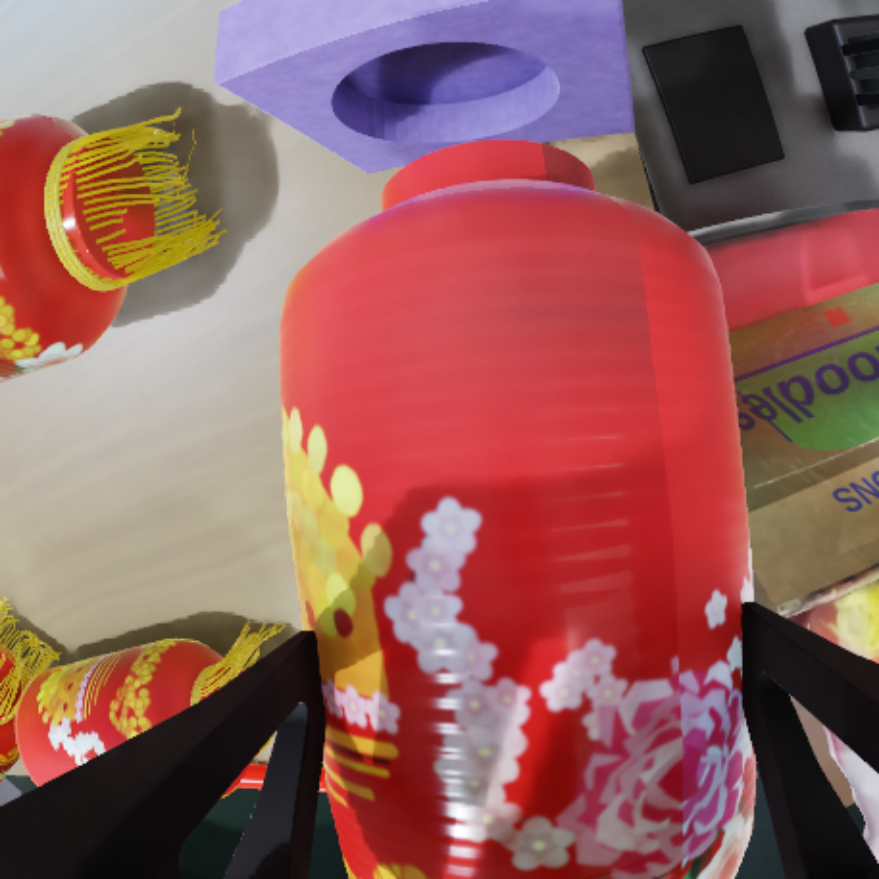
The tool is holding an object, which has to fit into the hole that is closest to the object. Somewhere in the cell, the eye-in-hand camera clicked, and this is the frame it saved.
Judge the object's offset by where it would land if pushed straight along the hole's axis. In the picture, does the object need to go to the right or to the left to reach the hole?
It needs to go to the left.
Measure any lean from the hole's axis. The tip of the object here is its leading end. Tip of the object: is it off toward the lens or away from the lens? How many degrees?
Away from the lens, 10°
